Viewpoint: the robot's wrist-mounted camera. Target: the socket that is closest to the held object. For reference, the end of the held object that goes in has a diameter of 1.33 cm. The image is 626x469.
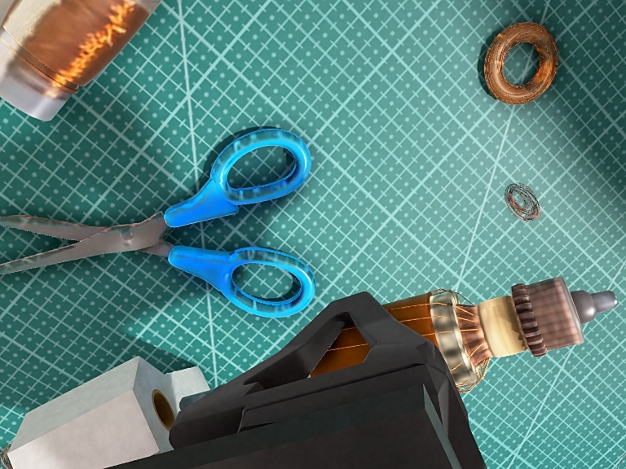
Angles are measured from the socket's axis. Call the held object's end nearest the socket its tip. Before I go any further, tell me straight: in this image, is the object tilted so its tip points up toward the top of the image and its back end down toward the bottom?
Yes
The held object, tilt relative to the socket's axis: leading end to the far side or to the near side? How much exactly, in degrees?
Far side, 18 deg
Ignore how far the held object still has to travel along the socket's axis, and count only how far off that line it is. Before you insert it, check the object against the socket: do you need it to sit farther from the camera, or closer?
Closer
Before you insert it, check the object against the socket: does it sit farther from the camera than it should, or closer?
Farther
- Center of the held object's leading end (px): (183, 406)
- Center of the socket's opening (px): (164, 410)
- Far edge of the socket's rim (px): (170, 407)
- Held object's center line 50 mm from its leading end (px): (301, 376)
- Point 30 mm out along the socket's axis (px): (236, 373)
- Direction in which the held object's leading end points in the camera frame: [-0.89, 0.30, 0.33]
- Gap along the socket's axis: 5.9 mm
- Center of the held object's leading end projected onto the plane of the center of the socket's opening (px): (169, 413)
